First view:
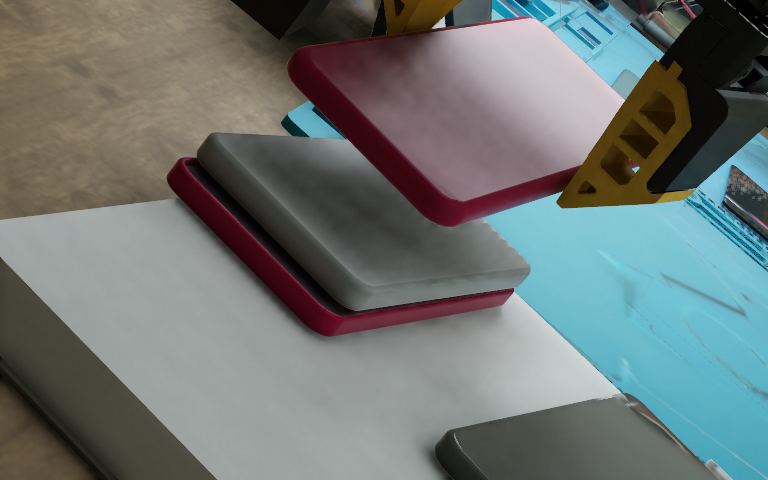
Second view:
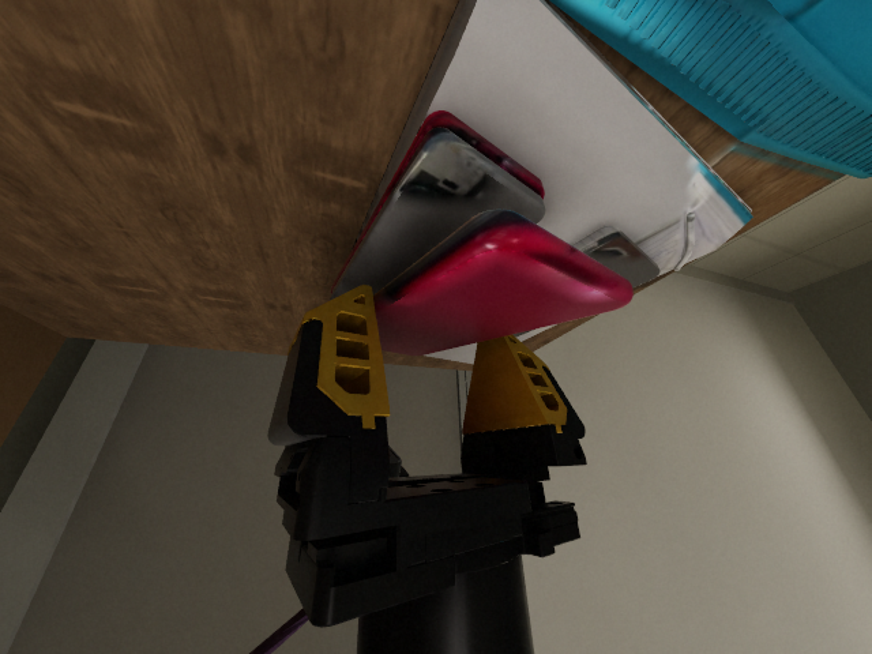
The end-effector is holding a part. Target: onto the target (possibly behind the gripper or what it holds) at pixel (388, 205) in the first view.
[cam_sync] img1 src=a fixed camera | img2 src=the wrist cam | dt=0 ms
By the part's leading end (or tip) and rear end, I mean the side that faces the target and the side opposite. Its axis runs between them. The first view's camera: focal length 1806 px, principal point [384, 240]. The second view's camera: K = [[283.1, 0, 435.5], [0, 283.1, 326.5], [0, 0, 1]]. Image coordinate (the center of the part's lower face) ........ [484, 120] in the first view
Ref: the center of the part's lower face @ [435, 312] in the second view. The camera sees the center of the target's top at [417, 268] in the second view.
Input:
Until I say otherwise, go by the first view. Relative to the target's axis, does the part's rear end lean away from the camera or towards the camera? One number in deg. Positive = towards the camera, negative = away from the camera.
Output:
10.7

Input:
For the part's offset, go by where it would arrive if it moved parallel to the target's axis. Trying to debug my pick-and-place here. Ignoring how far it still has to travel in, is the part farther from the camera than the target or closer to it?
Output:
Farther

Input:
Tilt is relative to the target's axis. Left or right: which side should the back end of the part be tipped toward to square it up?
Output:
Right

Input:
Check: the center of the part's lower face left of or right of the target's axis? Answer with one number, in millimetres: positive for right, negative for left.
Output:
6.1

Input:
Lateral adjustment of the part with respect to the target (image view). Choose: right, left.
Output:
Left

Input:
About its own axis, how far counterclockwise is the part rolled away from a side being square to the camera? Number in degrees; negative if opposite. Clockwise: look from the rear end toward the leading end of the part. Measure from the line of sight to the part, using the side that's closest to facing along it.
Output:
-18.1

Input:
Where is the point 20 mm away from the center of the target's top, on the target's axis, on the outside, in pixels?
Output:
[427, 158]

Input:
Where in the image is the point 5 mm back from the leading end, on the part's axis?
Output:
[493, 108]

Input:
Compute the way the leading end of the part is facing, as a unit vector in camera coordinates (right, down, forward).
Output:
[-0.53, 0.70, 0.47]

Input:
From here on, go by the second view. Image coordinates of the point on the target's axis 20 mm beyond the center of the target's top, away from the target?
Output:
[417, 296]

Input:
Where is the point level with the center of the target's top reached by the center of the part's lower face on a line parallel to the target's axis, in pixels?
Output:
[434, 254]

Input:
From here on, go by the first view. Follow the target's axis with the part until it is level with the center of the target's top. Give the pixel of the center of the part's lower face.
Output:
[411, 208]

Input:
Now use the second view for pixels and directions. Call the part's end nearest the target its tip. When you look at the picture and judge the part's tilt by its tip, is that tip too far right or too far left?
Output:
The tip is too far right.

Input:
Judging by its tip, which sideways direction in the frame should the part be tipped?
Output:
Left
